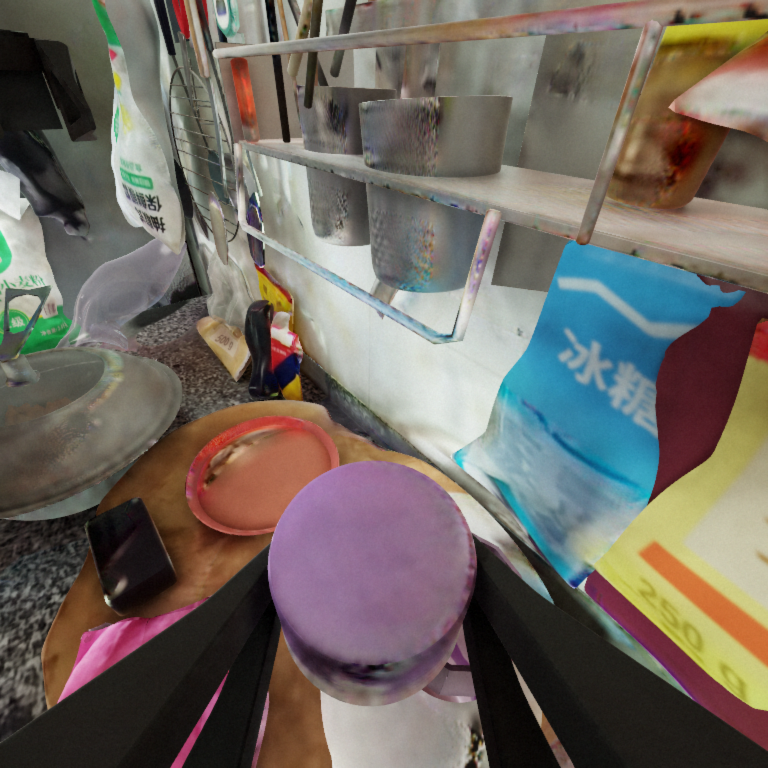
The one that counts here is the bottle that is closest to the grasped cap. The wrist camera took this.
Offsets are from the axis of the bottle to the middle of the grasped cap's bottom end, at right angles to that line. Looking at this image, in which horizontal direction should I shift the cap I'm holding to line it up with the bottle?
To the right.
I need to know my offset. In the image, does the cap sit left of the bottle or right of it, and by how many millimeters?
Left of it, 24.6 mm
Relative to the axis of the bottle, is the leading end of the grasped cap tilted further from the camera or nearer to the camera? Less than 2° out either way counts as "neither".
Further
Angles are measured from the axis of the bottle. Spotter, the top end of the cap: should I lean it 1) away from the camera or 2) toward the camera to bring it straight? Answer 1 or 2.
1
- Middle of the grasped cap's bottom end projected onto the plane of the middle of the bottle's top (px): (371, 612)
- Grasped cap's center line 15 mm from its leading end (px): (372, 565)
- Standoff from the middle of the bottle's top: 15.3 mm
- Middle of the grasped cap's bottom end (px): (372, 589)
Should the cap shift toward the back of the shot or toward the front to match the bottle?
Toward the back
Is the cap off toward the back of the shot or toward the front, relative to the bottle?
Toward the front
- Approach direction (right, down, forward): [-0.03, 0.78, 0.62]
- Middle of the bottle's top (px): (460, 590)
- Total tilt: 2.9°
